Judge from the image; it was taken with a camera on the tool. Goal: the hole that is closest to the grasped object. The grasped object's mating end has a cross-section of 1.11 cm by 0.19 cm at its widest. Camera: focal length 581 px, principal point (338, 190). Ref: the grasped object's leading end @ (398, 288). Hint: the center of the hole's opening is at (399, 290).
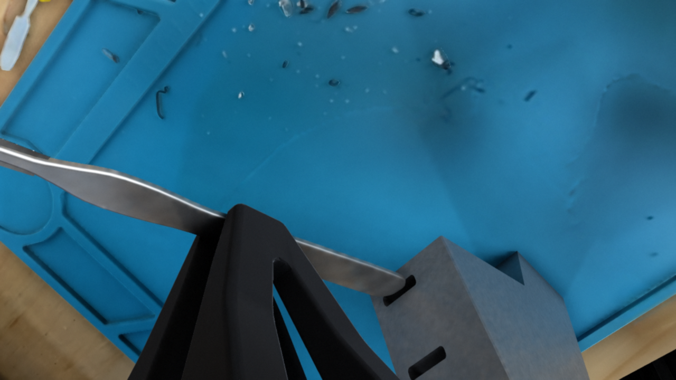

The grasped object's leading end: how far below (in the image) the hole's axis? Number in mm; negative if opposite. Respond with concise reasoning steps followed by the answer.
Leading end at (398, 288), hole at (399, 290)
Gap along the axis ≈ 0.6 mm
Pushed straight in, it lands at (399, 289)
Its miss has a component of 1.3 px up in the image
Scale that way ≈ 3.3 px/mm
Offset = 1.3 / 3.3 = 0.4 mm
Final answer: -0.4
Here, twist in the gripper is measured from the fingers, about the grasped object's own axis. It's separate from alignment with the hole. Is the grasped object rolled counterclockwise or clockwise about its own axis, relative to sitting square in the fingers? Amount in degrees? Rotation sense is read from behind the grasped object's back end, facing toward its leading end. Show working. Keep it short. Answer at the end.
Across its leading end, its midline runs from (389, 294) to (407, 282)
Square in the fingers, that would run from (389, 294) to (407, 283)
So it's rolled about 1° counterclockwise
Final answer: Counterclockwise, 1°
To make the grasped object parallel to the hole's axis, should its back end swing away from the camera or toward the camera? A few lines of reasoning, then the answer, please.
If it were straight, the grasped object would be seen about 44° from end-on
It's seen about 34° from end-on
Its back end leans 44 - 34 = 10° toward the camera, so its leading end points away from the camera
Final answer: Away
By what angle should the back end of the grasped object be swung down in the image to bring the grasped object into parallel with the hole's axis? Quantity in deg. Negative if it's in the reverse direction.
-4
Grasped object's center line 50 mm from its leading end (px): (286, 250)
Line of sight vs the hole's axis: 44°
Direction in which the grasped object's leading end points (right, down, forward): [0.62, 0.31, 0.72]
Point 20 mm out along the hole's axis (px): (354, 269)
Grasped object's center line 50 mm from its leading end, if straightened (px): (273, 229)
